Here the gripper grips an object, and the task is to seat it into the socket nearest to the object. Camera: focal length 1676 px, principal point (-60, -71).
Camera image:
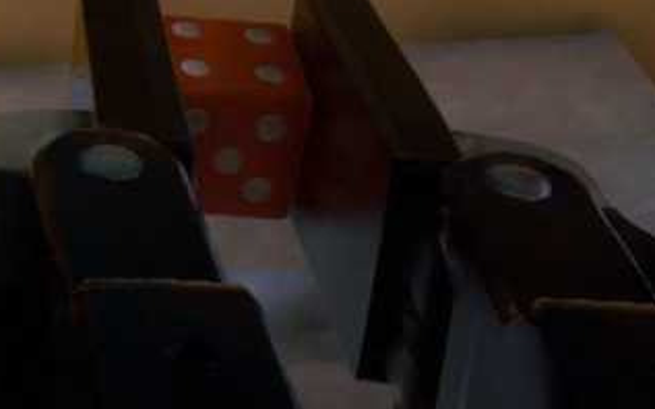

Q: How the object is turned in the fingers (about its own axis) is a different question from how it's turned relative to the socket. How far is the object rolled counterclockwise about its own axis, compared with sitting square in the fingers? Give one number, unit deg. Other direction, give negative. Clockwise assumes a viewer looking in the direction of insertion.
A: -0.5

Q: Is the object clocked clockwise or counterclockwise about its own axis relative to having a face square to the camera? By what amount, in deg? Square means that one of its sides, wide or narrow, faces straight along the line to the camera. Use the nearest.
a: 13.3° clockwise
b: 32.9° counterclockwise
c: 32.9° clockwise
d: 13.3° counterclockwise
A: d

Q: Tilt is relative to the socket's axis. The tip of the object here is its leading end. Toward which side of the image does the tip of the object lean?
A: Left

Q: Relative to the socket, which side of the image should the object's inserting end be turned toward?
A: Right

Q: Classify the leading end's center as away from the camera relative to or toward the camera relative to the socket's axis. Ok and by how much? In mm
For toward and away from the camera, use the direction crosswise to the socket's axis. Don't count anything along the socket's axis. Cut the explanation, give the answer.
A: Away, 0.4 mm

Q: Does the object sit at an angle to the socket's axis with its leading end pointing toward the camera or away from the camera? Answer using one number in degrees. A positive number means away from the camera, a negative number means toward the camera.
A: 1.5

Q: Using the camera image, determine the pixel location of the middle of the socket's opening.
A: (286, 315)

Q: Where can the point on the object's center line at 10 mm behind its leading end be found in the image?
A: (221, 93)

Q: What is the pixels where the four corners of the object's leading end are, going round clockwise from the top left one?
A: (128, 130), (265, 140), (289, 224), (141, 213)

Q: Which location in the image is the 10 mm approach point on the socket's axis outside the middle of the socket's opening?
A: (287, 235)

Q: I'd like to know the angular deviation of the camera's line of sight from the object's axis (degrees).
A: 56.3°

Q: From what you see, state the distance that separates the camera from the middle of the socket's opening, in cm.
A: 18.5 cm

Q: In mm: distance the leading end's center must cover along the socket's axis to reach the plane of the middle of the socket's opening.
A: 16.7 mm

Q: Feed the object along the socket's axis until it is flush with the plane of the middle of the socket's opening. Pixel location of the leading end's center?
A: (206, 309)
